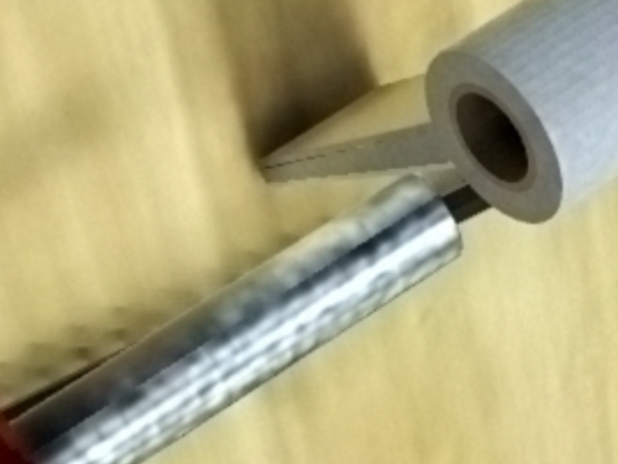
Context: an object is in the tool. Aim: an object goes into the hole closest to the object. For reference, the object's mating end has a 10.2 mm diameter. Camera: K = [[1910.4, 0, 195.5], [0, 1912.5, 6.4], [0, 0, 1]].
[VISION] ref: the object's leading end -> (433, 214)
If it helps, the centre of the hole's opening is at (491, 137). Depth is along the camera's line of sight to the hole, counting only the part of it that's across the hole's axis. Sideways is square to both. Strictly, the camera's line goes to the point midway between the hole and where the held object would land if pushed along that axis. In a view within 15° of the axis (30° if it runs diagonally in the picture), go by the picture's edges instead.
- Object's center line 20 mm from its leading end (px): (276, 313)
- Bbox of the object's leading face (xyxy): [403, 171, 463, 256]
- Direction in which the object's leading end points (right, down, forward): [0.83, -0.47, 0.29]
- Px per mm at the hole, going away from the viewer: 4.6
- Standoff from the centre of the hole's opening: 11 mm
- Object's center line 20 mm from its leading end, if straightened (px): (285, 313)
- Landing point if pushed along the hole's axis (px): (509, 162)
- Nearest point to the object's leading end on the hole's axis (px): (415, 188)
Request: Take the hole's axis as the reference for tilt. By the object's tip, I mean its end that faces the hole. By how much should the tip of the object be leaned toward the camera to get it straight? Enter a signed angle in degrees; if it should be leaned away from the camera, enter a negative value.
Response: -7°
